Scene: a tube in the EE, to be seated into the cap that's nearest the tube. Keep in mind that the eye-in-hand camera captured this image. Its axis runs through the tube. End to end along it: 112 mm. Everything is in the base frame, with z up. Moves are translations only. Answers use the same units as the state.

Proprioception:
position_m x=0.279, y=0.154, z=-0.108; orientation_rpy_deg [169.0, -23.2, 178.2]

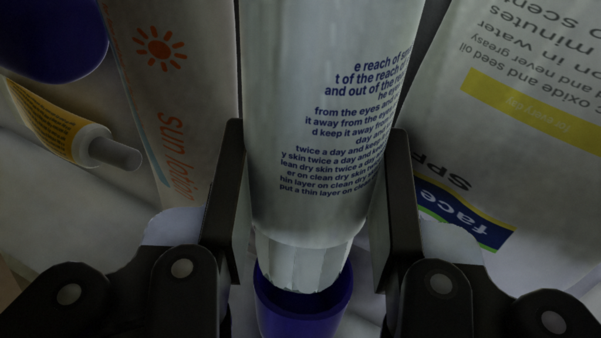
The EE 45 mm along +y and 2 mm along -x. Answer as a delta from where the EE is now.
x=-0.002, y=0.045, z=0.000
